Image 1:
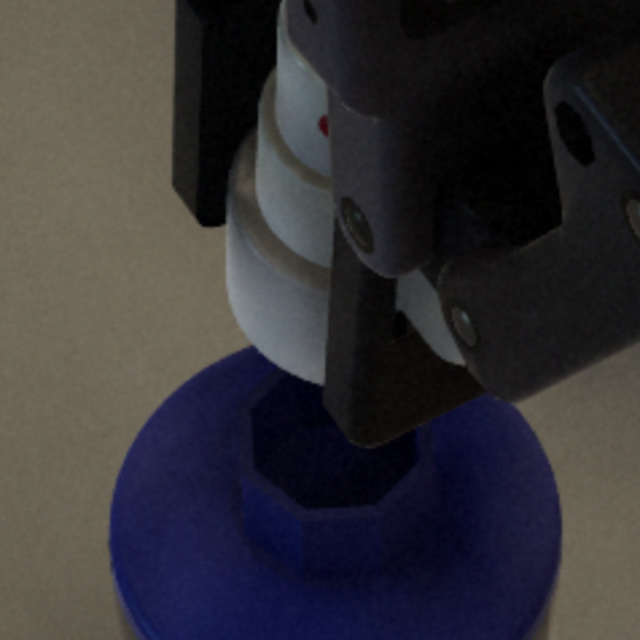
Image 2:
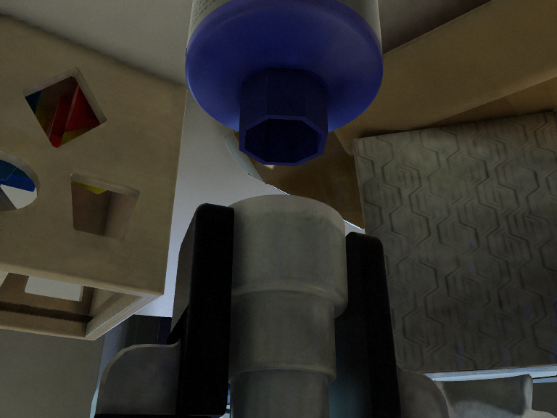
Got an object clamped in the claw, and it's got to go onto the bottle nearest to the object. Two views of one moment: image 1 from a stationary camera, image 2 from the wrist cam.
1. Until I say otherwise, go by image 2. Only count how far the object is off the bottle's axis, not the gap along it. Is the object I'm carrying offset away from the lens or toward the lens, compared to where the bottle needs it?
It's offset toward the lens.
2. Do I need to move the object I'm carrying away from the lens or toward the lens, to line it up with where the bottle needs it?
I need to move it away from the lens.
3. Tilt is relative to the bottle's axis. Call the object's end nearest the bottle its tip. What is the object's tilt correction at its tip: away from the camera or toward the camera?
The tip needs 3° toward the camera.
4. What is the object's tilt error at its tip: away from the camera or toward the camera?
The tip is off by 3° away from the camera.
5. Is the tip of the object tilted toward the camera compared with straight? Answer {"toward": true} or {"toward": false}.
{"toward": false}
